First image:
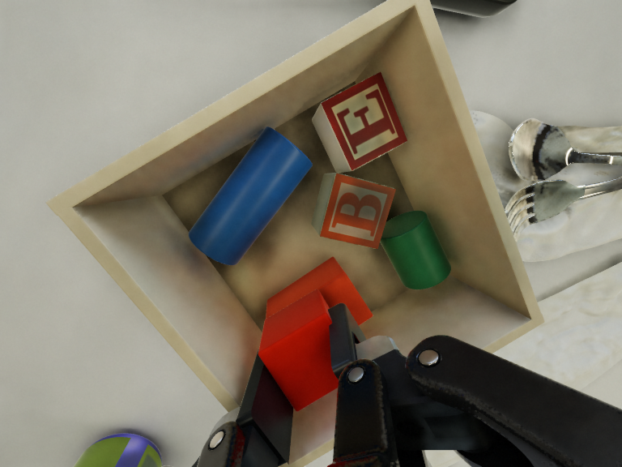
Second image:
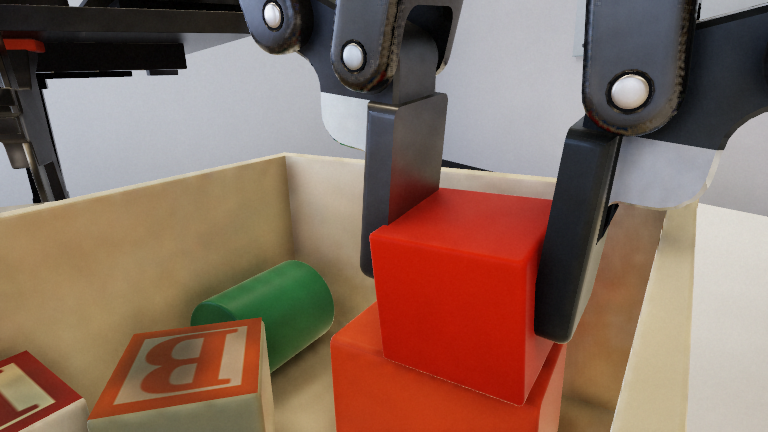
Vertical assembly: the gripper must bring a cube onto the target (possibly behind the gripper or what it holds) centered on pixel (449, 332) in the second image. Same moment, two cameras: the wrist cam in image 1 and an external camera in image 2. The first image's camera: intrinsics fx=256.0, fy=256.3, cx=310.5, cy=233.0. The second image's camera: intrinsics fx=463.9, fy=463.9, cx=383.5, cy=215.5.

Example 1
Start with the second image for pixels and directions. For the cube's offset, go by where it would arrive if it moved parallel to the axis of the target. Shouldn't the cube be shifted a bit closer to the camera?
No
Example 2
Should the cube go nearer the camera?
No
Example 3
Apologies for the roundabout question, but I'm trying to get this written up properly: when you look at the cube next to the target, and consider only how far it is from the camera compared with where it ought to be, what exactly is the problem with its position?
It's too close to the camera
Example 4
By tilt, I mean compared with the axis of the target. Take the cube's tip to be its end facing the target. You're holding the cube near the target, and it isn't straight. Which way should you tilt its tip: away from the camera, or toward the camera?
toward
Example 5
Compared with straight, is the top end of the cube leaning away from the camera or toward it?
Toward
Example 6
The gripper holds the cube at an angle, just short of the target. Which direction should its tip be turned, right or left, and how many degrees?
Left, 3.1 degrees
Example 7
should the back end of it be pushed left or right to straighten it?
right
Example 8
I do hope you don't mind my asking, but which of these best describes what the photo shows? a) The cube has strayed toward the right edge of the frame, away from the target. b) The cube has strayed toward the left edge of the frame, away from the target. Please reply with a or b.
a
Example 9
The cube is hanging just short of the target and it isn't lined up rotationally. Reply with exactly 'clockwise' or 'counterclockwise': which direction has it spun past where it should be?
clockwise
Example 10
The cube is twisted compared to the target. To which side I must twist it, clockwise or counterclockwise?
Counterclockwise
